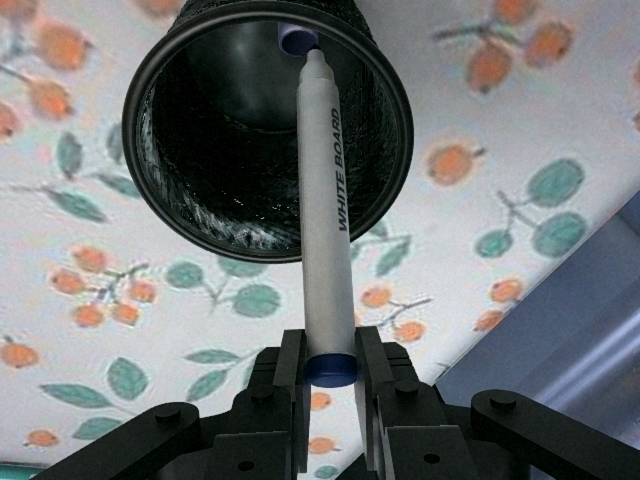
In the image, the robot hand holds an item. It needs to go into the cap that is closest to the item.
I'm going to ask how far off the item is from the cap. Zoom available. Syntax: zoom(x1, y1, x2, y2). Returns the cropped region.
zoom(240, 0, 370, 130)
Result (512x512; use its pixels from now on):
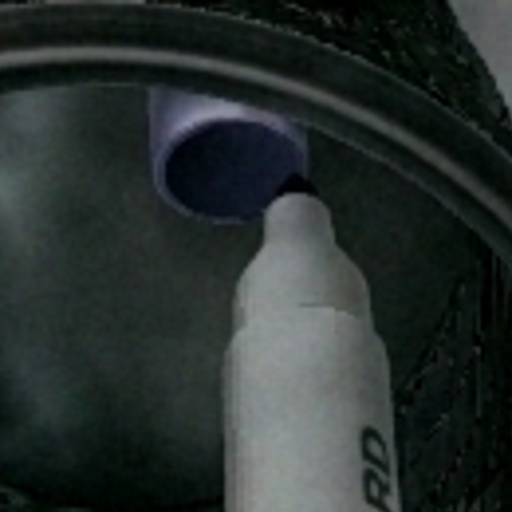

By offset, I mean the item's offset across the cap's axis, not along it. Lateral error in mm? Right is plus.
6 mm

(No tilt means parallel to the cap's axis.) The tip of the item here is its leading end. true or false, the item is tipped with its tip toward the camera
false

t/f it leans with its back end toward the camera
true

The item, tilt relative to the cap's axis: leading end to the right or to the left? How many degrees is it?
1° right

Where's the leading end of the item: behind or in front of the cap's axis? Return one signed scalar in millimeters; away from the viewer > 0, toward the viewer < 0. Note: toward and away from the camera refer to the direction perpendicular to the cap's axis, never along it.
-3

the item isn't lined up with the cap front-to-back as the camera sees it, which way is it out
forward, toward the camera

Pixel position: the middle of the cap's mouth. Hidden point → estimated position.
(231, 172)

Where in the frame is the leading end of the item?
(295, 179)

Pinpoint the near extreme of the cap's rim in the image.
(226, 125)

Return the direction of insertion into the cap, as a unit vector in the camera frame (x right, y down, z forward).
[-0.07, -0.94, 0.34]

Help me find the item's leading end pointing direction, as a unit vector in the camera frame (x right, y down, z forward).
[-0.04, -0.86, 0.51]

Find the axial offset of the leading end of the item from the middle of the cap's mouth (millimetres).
4

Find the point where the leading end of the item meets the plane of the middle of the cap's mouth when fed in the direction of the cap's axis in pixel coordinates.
(292, 148)
